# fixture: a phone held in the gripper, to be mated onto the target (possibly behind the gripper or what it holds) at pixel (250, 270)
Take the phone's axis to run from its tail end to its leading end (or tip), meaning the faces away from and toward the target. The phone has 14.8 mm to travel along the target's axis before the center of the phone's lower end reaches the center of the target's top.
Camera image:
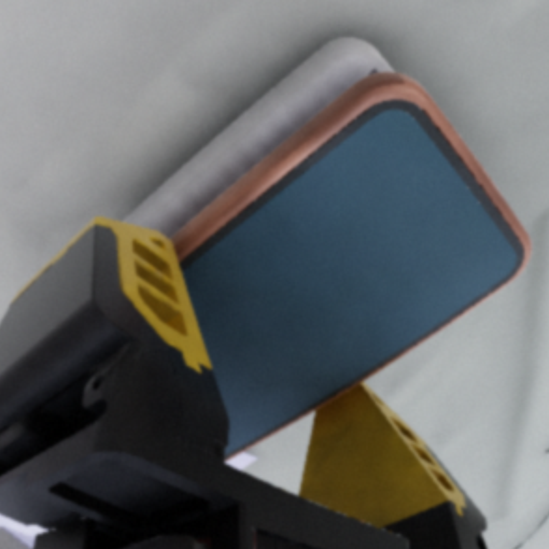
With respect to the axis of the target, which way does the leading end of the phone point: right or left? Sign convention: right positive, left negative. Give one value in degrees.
-4
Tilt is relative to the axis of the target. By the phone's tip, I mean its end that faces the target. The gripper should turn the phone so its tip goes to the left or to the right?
So the tip goes to the right.
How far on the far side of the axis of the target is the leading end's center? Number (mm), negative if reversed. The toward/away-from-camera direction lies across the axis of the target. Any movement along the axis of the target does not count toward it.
8.6
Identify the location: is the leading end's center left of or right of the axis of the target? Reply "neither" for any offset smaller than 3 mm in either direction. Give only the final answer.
neither
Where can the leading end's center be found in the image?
[253, 322]
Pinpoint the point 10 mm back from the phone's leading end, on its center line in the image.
[255, 345]
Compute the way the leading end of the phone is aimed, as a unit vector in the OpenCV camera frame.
[-0.12, -0.56, 0.82]
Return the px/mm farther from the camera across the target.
2.5
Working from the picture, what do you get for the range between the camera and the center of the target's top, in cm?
18.1 cm
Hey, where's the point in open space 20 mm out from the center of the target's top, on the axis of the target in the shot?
[250, 313]
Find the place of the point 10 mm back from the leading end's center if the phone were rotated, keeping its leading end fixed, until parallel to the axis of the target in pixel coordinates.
[253, 345]
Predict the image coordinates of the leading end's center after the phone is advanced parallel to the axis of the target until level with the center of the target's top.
[252, 291]
